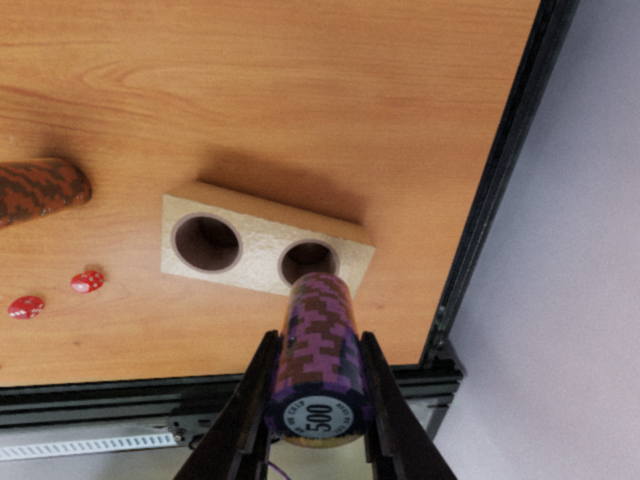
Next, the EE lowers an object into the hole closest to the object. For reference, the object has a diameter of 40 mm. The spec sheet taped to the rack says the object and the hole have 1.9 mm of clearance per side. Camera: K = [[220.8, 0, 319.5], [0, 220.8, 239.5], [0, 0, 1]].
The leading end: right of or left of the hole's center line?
Right
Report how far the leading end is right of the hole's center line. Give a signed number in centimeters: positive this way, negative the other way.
0.53
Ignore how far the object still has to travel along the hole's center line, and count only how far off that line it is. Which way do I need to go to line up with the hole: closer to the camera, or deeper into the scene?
Closer to the camera.
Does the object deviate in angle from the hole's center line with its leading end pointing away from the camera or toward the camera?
Away
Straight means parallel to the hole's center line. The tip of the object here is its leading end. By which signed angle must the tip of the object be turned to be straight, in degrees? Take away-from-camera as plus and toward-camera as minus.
-2°
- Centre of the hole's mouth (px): [309, 267]
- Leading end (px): [319, 298]
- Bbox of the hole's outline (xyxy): [281, 242, 336, 289]
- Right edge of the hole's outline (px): [336, 264]
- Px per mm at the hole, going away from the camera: 1.1
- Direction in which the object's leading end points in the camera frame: [0.01, -0.39, 0.92]
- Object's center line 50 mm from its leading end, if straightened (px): [329, 371]
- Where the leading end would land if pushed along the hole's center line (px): [315, 268]
